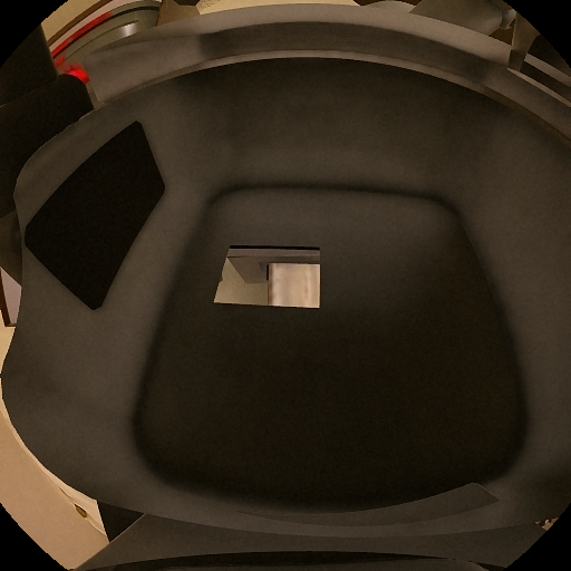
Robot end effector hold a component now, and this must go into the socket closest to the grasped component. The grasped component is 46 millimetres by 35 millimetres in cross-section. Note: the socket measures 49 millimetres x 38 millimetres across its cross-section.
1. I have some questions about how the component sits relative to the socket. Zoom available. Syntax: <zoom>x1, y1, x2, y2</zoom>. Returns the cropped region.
<zoom>230, 160, 390, 320</zoom>
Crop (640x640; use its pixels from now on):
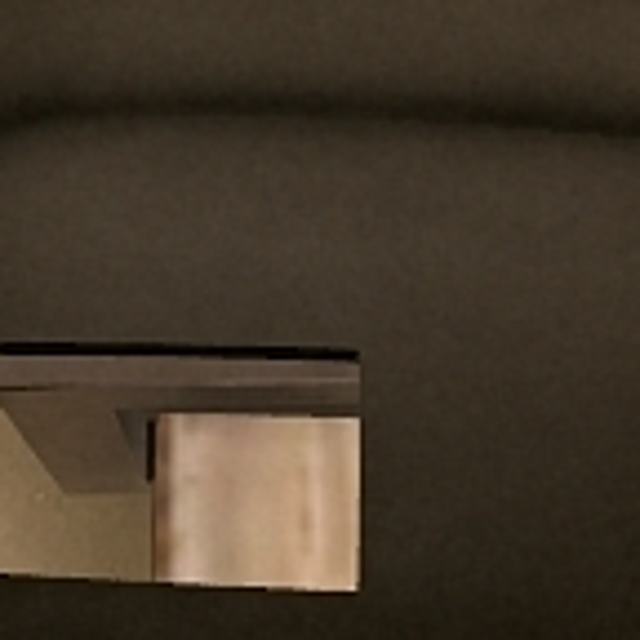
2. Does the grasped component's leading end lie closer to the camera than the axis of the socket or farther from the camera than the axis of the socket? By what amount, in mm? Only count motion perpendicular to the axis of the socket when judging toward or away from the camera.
Unclear from this view: probably between 6.0 mm closer and 4.0 mm farther. A closer look or another angle would help.
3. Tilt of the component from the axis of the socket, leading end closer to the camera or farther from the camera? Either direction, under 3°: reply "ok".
ok
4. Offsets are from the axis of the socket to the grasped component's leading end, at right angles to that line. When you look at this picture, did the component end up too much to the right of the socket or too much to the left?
right
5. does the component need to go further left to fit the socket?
yes
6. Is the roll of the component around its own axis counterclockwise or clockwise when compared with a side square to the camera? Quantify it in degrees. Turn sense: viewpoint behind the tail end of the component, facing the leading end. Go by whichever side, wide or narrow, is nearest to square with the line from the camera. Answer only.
clockwise, 10°
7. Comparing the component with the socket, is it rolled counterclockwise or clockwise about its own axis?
clockwise
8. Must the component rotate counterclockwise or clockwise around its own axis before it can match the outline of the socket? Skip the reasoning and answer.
counterclockwise
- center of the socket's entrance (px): [277, 446]
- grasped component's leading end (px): [297, 456]
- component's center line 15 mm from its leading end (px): [300, 546]
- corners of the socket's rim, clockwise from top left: [112, 407], [441, 403], [409, 479], [144, 482]
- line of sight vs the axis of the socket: 71°
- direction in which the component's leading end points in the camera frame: [-0.01, -0.96, 0.28]
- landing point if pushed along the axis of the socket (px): [297, 440]
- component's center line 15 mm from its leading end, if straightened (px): [299, 546]
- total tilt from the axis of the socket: 1°
